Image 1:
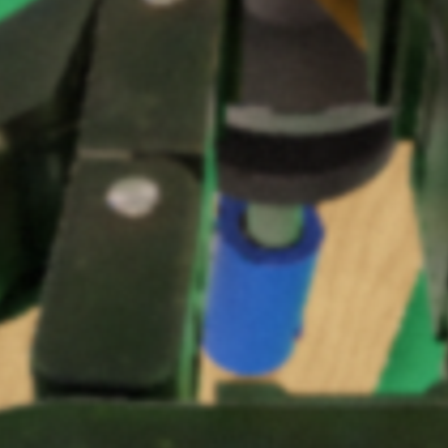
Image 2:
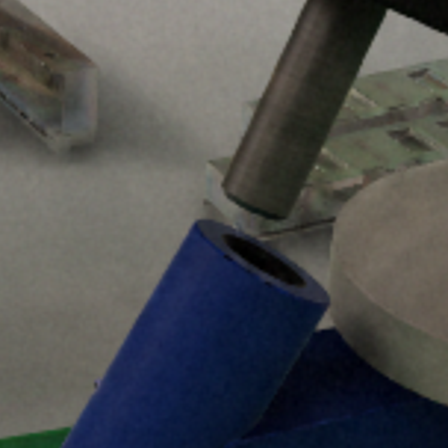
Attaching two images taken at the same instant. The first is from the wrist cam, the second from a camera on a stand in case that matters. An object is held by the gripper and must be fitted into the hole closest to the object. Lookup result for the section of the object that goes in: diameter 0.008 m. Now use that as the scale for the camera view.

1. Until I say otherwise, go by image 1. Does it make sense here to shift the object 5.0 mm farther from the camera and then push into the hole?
No. Tilt the object's tail end 5° right, pivoting on its leading end. Then make that move, and push it straight in.
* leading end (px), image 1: [274, 229]
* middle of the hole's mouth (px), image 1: [271, 226]
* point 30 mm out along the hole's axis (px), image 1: [300, 92]
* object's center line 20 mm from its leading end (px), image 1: [280, 142]
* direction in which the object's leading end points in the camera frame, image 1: [0.01, 0.81, 0.59]
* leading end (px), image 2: [252, 207]
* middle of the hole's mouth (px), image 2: [263, 261]
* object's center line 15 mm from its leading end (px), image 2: [313, 76]
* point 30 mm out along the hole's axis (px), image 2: [405, 15]
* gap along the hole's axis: 5.1 mm
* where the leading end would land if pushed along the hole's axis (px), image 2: [228, 249]
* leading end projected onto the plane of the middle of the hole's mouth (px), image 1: [269, 250]

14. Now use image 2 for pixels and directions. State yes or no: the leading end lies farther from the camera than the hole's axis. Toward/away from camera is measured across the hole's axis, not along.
no
